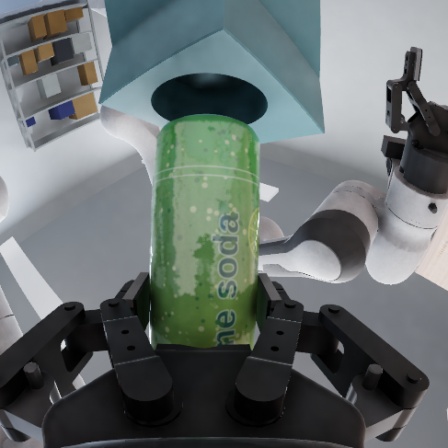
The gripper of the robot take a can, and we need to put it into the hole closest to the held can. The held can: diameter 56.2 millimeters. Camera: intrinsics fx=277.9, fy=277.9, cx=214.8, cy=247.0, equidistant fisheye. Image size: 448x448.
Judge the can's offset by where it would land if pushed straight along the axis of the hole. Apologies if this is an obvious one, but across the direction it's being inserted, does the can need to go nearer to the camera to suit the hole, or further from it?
nearer
